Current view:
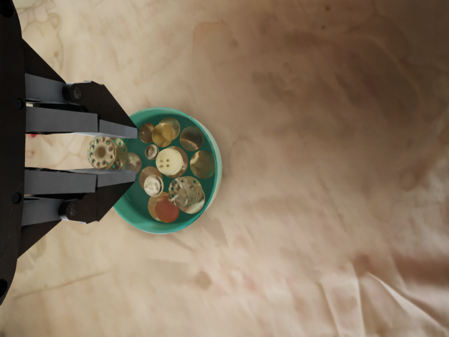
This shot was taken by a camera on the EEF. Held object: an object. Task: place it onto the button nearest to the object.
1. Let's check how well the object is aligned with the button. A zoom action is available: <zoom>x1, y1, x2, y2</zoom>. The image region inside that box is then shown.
<zoom>90, 90, 200, 200</zoom>
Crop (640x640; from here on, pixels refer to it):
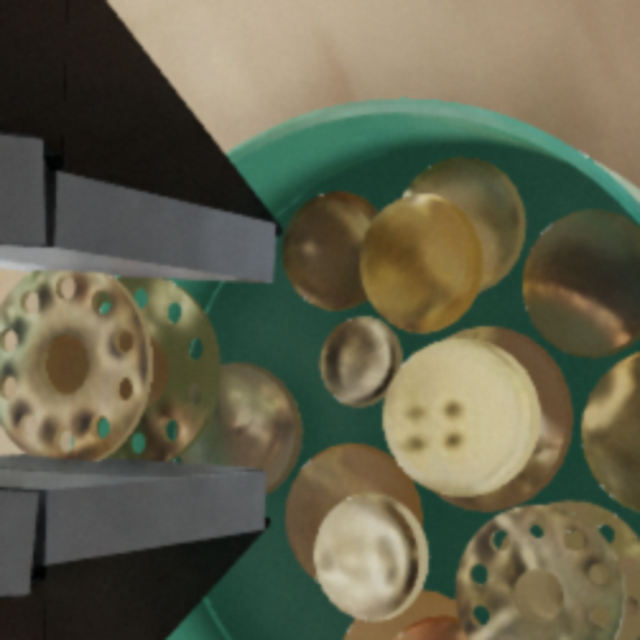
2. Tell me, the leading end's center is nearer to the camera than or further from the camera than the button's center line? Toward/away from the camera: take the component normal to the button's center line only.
nearer
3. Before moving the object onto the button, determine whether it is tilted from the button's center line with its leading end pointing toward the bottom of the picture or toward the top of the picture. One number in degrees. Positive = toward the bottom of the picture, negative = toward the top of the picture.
0.2
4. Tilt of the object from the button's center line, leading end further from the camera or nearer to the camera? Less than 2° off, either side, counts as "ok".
nearer
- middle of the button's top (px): (233, 432)
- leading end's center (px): (142, 371)
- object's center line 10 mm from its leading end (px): (74, 368)
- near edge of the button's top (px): (297, 433)
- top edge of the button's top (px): (233, 361)
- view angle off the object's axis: 39.5°
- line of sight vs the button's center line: 32.3°
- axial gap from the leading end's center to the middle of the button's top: 30 mm
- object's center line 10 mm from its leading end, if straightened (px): (80, 368)
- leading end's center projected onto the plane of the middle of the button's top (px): (290, 377)
